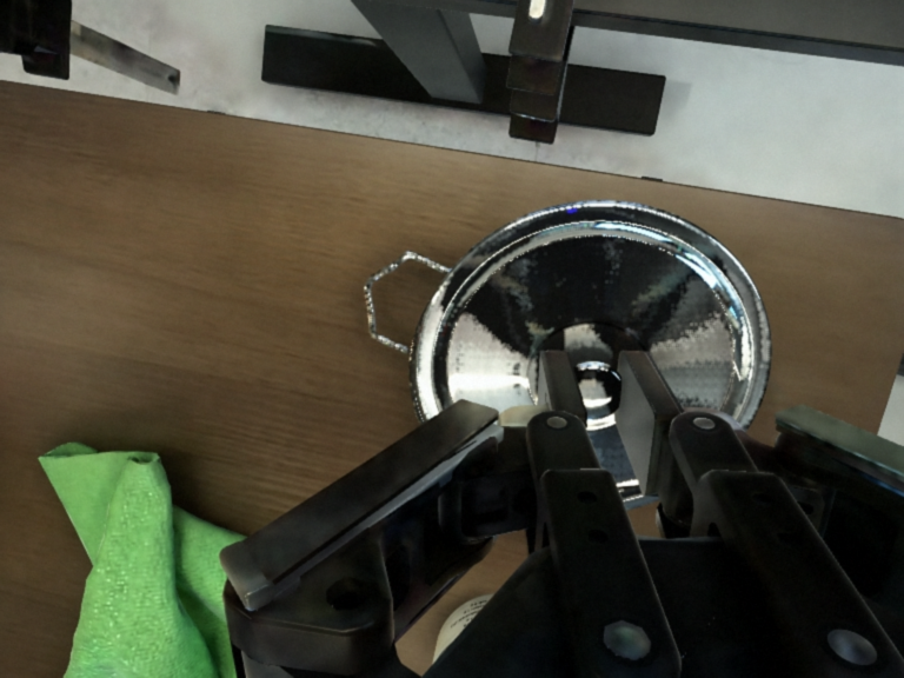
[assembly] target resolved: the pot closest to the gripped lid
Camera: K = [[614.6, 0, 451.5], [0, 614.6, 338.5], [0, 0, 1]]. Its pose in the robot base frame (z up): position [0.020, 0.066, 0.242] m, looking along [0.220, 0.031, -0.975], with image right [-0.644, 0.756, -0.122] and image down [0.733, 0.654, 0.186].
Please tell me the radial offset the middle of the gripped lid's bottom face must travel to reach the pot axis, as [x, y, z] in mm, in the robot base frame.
[14.6, -0.1, 0.0]
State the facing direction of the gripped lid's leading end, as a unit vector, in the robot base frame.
[-0.15, -0.18, -0.97]
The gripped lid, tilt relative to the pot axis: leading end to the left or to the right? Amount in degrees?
2° left
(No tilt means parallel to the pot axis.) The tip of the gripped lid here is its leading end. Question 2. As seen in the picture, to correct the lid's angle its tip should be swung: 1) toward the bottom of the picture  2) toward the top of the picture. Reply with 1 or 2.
1
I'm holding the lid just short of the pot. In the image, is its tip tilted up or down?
Up
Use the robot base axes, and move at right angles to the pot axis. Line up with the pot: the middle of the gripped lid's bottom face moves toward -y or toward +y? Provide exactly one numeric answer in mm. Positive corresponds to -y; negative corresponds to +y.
0
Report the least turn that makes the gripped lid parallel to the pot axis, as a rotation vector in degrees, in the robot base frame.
[10, -9, 0]
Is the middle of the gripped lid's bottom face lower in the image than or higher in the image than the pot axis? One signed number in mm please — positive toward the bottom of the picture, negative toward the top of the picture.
-11
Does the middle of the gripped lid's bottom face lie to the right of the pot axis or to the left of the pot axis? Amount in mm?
10 mm right
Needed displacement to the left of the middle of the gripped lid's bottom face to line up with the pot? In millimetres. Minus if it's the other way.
10
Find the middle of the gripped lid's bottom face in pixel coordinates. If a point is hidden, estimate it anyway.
[586, 372]
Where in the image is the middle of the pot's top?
[548, 377]
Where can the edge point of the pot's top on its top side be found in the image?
[552, 231]
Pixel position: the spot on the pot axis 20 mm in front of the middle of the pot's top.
[550, 393]
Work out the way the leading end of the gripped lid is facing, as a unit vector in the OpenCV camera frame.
[0.08, -0.41, 0.91]
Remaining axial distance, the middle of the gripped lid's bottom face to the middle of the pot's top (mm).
Unclear from nearly end-on: probably 27 to 50 mm. A side view would settle it.
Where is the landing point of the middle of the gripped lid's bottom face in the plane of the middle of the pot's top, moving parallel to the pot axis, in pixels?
[577, 347]
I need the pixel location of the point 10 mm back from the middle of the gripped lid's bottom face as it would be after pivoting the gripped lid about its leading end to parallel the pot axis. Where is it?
[590, 381]
